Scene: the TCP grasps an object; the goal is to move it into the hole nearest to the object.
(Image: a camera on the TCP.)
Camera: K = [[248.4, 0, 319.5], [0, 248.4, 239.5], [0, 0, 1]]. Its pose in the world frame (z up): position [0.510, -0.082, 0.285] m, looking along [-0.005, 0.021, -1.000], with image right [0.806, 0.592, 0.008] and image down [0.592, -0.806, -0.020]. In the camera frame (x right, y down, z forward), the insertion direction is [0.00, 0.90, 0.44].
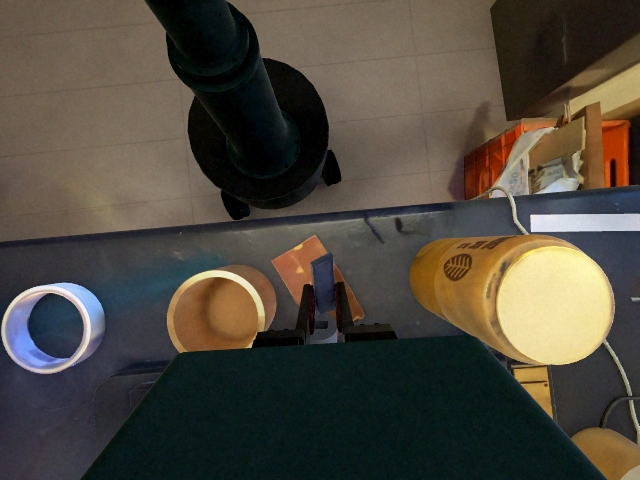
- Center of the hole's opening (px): (317, 324)
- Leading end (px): (326, 310)
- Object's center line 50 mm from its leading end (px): (321, 259)
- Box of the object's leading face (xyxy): [315, 304, 337, 316]
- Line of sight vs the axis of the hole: 44.7°
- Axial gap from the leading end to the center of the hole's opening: 21.4 mm
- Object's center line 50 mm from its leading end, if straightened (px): (327, 258)
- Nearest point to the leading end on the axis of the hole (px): (317, 306)
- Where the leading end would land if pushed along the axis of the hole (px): (325, 329)

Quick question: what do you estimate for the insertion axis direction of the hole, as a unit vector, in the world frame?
[0.52, -0.71, -0.46]

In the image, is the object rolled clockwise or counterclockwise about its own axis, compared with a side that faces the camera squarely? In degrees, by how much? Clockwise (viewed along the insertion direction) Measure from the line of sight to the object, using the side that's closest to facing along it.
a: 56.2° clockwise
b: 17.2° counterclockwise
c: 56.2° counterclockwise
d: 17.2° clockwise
b

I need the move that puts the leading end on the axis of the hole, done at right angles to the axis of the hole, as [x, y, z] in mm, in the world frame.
[-6.9, -2.3, -4.3]

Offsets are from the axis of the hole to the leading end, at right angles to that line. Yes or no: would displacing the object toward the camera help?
No

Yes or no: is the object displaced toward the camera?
Yes

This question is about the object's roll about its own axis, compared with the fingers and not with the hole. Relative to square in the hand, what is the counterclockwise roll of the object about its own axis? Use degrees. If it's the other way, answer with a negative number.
18.9

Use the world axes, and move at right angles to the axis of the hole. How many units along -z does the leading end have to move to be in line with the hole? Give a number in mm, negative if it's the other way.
4.3

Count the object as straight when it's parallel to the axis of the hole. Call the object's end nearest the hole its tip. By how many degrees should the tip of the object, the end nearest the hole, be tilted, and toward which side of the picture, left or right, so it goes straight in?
4.6° to the left

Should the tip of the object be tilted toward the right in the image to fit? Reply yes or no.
no

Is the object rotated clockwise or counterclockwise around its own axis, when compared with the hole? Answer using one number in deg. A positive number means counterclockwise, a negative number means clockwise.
19.3
